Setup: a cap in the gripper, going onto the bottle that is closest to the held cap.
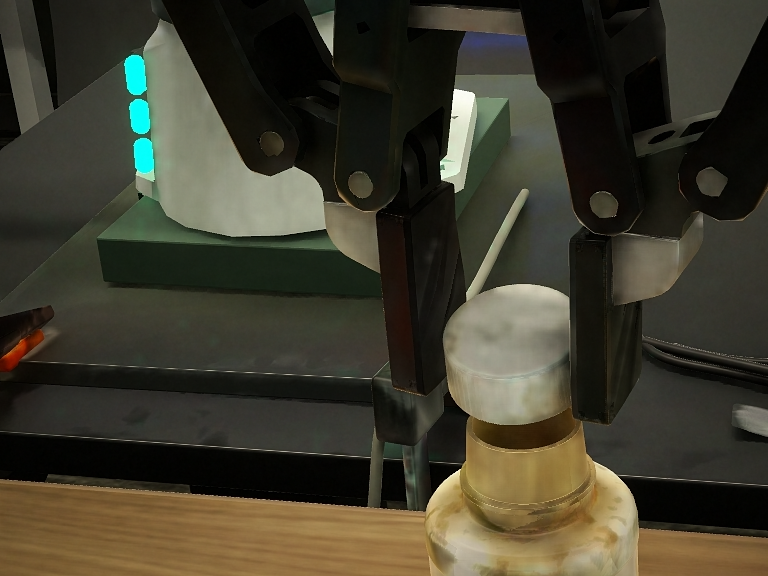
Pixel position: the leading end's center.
(520, 374)

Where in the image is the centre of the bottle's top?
(523, 421)

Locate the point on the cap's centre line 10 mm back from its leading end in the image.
(513, 335)

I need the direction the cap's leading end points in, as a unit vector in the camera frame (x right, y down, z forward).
[0.18, 0.76, 0.62]

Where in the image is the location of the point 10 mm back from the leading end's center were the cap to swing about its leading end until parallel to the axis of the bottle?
(517, 327)

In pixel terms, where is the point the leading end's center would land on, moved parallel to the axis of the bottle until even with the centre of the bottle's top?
(523, 416)

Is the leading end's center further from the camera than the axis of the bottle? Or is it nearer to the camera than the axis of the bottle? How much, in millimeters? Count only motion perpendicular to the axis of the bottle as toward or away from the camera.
further, 1.8 mm

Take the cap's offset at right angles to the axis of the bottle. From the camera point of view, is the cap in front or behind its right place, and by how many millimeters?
Behind, 1.8 mm

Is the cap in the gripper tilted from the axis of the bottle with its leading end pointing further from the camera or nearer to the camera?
further

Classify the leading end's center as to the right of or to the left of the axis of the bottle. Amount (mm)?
0.0 mm

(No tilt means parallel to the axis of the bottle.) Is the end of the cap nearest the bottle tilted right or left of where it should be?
right

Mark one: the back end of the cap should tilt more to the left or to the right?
right
